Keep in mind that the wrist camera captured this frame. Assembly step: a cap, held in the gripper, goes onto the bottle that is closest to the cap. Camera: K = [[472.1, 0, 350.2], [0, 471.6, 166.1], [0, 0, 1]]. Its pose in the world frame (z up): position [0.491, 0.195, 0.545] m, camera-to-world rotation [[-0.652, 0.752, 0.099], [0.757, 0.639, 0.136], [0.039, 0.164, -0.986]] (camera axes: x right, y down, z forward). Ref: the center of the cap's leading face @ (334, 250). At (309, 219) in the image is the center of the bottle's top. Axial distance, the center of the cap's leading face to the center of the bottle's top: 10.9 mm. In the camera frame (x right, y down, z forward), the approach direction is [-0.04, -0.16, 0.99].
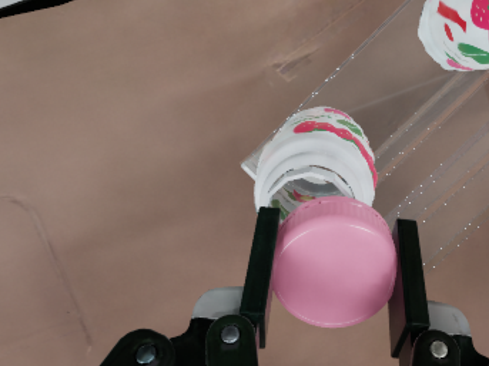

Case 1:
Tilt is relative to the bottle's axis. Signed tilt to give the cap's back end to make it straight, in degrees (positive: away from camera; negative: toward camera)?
-10°
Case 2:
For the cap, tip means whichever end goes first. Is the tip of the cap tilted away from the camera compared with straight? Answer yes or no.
no
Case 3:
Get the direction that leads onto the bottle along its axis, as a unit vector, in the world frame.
[0.00, 0.00, -1.00]
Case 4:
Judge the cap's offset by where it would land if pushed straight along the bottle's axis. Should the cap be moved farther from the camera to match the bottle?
No
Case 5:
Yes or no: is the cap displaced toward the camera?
No
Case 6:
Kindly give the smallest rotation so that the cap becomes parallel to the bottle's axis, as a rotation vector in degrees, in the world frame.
[7, -7, 0]
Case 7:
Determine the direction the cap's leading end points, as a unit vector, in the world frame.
[-0.12, -0.12, -0.98]
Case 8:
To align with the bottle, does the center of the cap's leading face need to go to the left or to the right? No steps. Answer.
left
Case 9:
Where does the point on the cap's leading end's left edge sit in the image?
(273, 247)
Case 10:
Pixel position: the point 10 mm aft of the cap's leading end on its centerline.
(334, 266)
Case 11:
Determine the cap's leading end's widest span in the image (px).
119
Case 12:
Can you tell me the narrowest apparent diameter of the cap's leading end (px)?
105
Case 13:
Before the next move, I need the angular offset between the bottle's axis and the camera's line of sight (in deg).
16
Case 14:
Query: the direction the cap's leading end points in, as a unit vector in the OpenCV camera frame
[-0.05, -0.33, 0.94]
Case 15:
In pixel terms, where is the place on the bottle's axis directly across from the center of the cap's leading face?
(307, 228)
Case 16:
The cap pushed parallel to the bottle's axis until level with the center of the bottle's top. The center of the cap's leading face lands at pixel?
(333, 240)
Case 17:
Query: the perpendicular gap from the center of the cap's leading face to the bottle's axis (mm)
11.7
